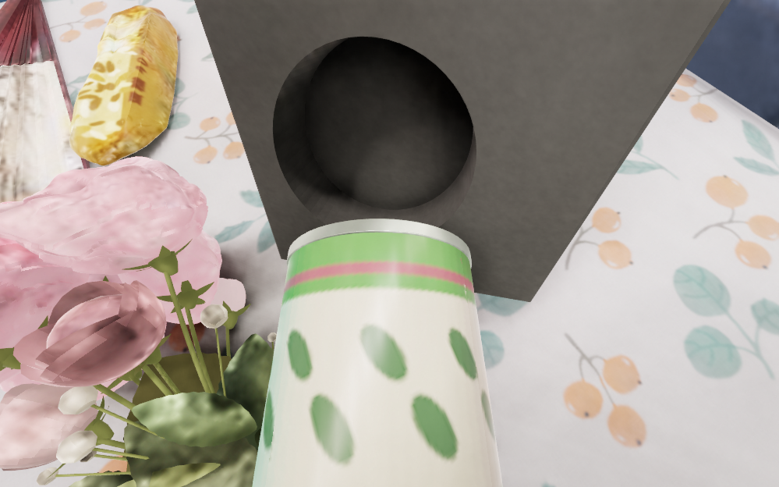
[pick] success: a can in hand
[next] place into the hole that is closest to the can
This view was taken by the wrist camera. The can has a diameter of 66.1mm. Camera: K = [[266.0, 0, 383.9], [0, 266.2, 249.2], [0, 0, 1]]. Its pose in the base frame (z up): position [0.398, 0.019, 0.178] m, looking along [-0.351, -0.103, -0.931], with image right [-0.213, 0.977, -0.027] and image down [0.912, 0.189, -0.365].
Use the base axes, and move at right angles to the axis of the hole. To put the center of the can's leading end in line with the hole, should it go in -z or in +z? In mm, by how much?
28.0 mm +z
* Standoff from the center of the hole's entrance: 15.6 mm
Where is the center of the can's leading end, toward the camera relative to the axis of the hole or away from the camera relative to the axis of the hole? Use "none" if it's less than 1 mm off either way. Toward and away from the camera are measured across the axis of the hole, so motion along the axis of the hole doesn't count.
Away
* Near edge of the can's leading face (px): (418, 221)
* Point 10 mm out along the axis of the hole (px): (362, 179)
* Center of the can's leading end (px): (379, 264)
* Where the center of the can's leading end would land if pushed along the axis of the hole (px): (387, 238)
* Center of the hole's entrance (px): (369, 165)
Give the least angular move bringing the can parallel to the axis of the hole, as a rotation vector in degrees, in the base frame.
[6, -22, -12]
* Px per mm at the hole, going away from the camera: 2.6
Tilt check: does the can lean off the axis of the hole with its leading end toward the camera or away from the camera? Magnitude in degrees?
18 deg toward
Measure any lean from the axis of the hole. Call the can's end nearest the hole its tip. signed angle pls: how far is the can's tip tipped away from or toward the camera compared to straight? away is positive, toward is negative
-18°
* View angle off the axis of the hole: 29 deg
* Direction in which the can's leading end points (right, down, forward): [0.00, -0.91, 0.42]
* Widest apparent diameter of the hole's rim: 217 px
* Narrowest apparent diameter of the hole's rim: 191 px
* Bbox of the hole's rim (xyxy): [273, 36, 476, 242]
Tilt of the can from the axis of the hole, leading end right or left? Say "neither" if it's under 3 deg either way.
Left
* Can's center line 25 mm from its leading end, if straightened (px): (362, 320)
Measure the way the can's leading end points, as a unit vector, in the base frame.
[-0.97, -0.22, -0.06]
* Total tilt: 25 deg
